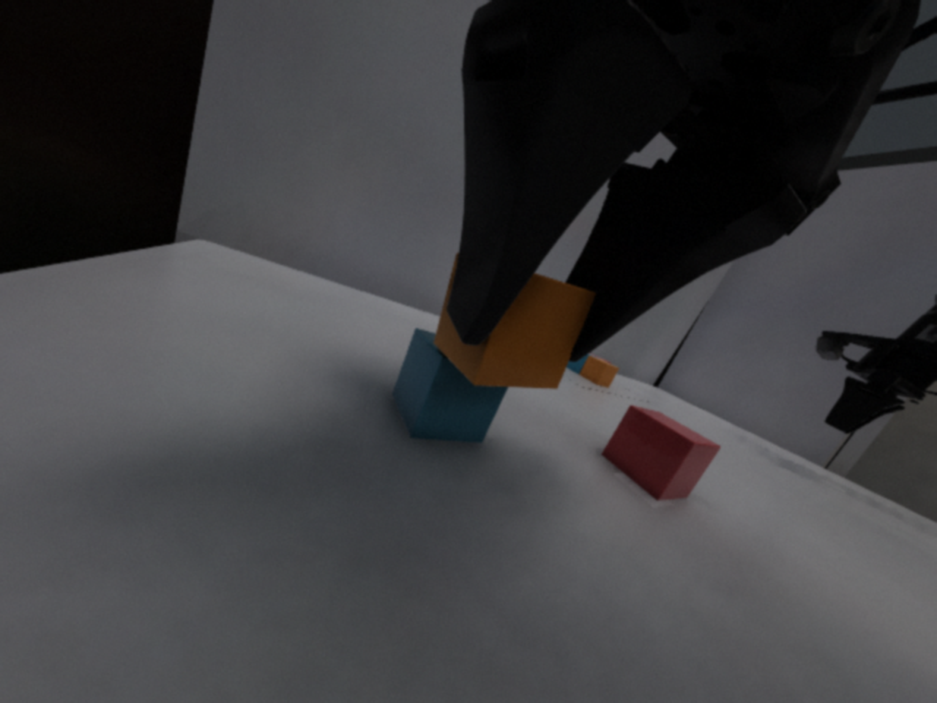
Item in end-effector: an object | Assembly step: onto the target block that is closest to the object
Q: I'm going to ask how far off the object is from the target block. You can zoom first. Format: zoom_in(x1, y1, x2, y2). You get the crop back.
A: zoom_in(370, 260, 680, 570)
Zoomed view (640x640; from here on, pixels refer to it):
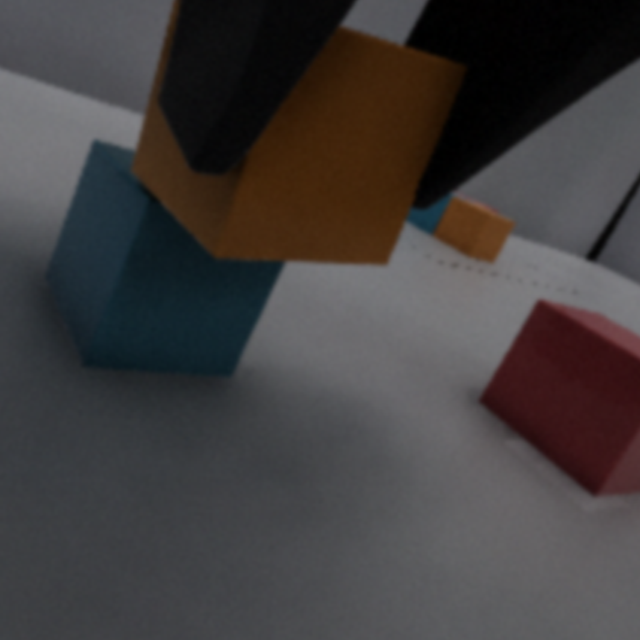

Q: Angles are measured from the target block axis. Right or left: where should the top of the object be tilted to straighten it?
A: right

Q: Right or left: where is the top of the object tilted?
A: left

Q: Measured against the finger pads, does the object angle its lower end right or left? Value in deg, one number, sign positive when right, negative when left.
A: 2

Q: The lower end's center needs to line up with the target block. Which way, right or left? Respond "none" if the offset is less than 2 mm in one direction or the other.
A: left

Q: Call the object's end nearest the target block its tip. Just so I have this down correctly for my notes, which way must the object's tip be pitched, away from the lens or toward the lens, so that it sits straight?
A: Toward

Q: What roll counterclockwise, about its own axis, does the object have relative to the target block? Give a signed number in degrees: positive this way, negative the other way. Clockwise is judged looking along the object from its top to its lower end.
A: 1

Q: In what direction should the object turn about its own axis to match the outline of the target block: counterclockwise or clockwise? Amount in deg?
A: clockwise, 1°

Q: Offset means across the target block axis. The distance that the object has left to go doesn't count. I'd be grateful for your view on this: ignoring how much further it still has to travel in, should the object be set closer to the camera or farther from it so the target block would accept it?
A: farther

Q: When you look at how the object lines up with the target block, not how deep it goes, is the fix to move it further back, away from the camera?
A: Yes
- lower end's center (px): (252,216)
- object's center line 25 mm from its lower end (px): (290,98)
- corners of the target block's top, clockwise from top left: (92,137), (221,175), (300,236), (148,198)
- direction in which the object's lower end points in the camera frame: [-0.27, 0.92, 0.28]
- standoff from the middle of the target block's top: 4 mm
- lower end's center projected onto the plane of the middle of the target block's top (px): (245,232)
